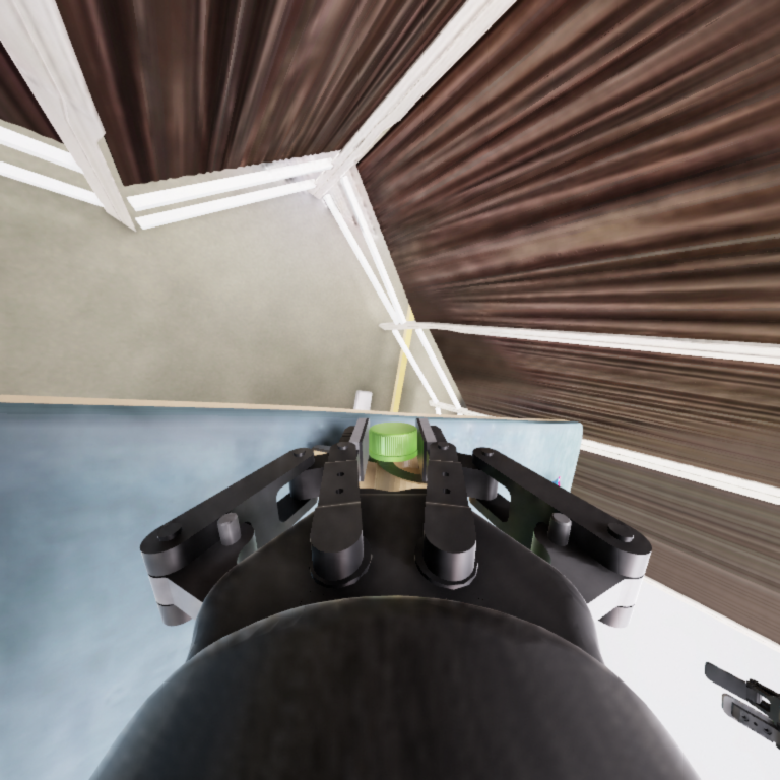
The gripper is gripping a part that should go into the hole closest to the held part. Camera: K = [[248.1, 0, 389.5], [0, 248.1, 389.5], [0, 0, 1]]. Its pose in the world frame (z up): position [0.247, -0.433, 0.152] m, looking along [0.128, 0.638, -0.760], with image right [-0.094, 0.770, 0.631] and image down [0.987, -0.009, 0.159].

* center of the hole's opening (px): (417, 463)
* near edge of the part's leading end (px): (390, 462)
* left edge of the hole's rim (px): (393, 459)
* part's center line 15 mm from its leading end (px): (393, 428)
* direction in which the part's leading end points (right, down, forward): [0.01, 0.99, 0.11]
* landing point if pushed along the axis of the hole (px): (392, 460)

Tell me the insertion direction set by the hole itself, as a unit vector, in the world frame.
[1.00, -0.03, 0.00]

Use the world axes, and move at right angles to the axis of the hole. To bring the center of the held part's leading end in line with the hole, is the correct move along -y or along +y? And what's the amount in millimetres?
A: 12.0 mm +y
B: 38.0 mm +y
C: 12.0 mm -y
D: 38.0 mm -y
A

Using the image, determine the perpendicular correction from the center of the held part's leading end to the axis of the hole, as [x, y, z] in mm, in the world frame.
[0.4, 12.0, 10.5]
